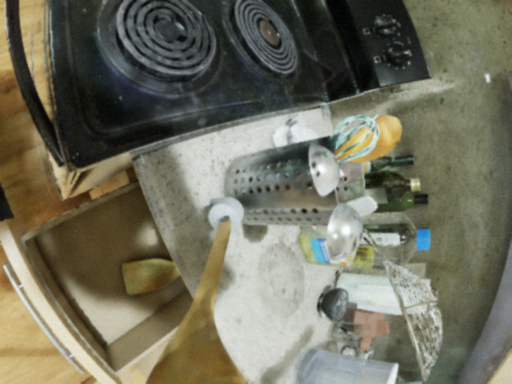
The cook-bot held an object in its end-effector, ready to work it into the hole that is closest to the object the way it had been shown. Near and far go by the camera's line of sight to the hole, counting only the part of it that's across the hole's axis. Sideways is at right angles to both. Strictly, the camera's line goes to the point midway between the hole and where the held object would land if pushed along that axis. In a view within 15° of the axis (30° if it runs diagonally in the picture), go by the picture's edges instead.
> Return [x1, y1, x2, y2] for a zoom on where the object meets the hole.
[160, 180, 260, 280]
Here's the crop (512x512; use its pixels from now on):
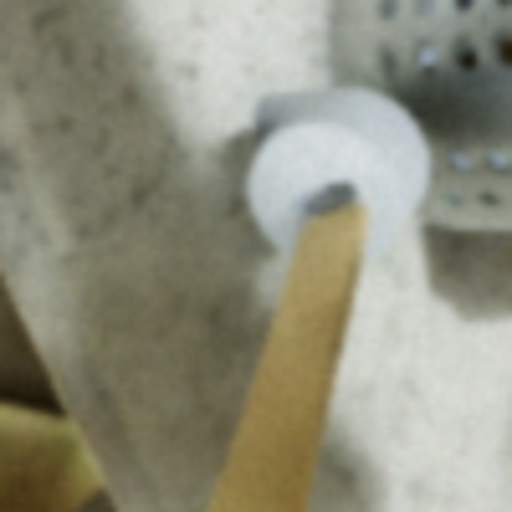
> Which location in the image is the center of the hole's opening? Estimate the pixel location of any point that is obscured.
(322, 199)
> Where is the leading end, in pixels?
(337, 215)
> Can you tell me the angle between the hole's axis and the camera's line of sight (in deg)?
30 deg
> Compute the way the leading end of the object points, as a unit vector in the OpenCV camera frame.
[-0.04, -0.18, 0.98]
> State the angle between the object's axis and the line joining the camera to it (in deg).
18 deg
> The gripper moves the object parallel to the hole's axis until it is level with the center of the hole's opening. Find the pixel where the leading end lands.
(343, 208)
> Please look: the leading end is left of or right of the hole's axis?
right
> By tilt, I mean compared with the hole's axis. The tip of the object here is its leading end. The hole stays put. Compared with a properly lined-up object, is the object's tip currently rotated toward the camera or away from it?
The tip is rotated 14° away from the camera.
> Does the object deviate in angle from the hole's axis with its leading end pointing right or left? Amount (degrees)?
left, 7 deg
